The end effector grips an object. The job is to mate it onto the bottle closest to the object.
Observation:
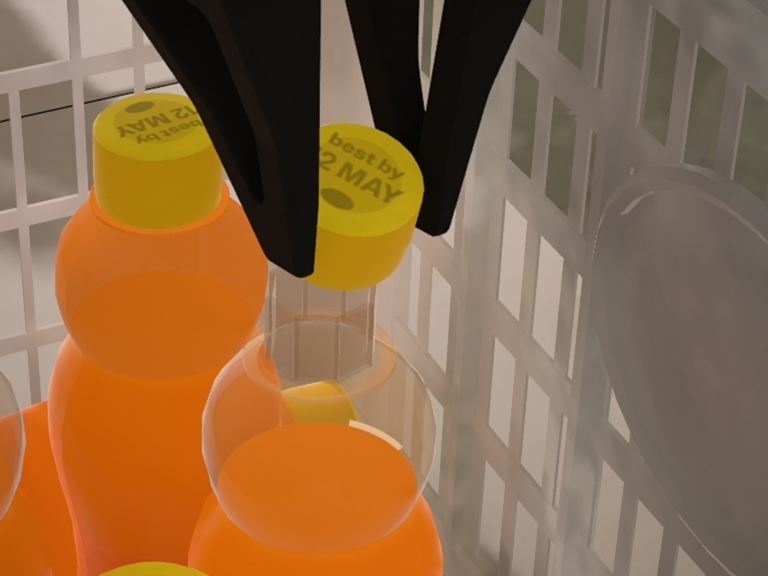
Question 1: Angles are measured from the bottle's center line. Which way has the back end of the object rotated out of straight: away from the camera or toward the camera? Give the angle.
Toward the camera, 19.2°

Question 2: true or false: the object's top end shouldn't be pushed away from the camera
false

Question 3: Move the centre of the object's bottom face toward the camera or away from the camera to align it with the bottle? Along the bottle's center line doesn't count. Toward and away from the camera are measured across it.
Toward

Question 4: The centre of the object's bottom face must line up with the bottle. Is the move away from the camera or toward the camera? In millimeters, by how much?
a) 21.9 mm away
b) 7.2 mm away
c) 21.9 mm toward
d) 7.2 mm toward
d

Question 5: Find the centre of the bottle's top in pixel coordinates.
(321, 287)

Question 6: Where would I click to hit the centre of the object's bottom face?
(337, 233)

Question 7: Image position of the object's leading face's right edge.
(406, 241)

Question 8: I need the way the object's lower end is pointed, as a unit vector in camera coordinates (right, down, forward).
[-0.19, 0.57, 0.80]

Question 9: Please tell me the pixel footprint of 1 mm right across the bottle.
5.1

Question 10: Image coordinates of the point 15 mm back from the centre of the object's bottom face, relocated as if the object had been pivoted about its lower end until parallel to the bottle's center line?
(338, 168)

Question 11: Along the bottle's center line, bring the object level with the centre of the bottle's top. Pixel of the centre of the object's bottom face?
(336, 266)
